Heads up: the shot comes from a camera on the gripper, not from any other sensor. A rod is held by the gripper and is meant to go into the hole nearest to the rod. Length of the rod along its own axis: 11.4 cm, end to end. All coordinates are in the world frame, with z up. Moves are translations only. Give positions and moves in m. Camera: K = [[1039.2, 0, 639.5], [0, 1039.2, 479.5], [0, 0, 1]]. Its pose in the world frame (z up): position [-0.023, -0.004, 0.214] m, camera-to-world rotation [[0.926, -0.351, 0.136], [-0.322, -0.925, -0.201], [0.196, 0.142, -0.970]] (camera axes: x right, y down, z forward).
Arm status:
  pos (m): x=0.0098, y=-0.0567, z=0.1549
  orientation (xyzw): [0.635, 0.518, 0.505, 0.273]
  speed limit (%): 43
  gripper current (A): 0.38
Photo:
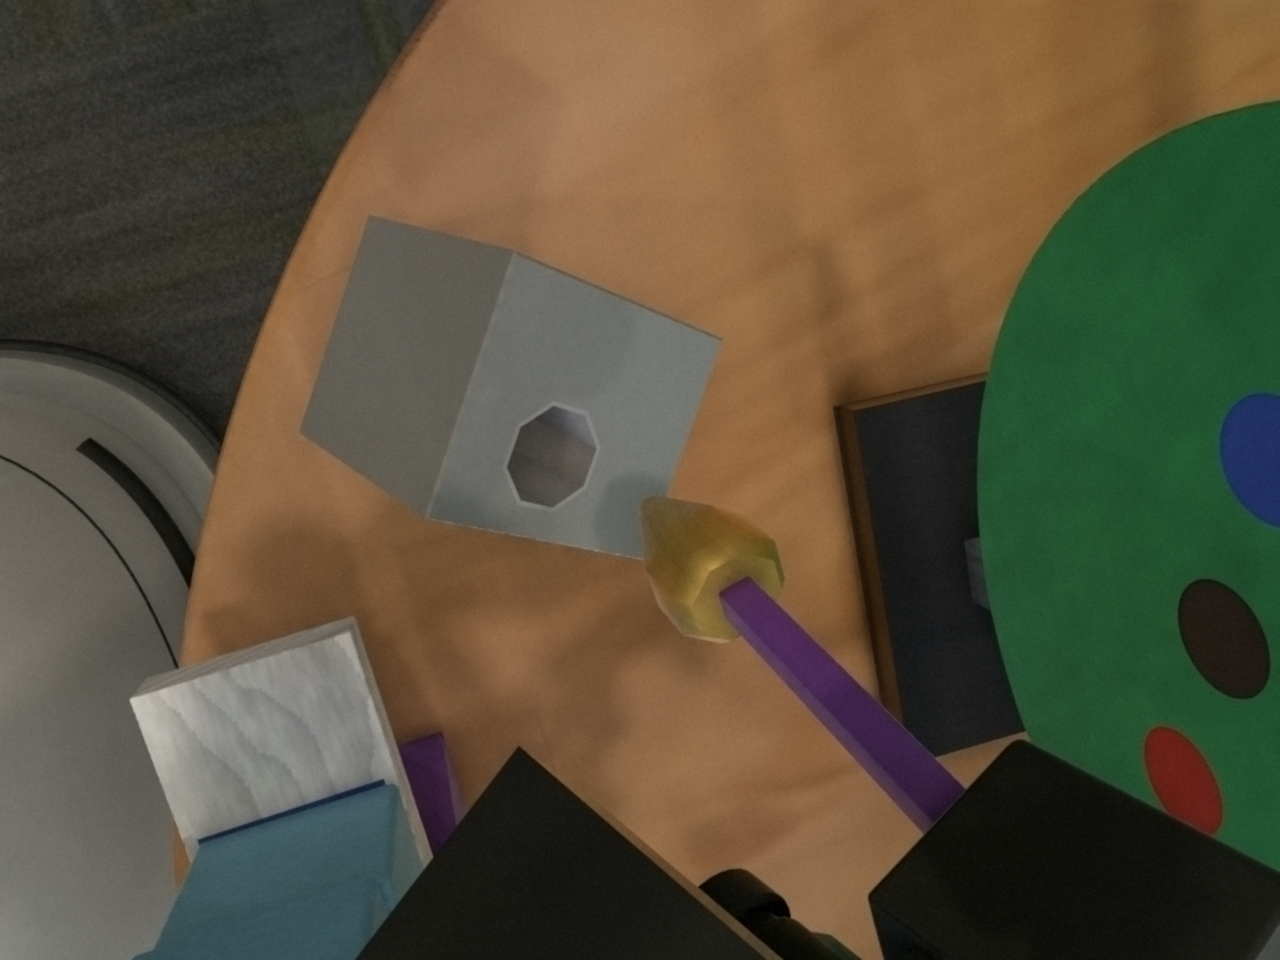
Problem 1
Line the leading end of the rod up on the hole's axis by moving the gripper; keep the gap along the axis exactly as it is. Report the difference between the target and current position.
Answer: x=-0.0002, y=0.0004, z=0.0003
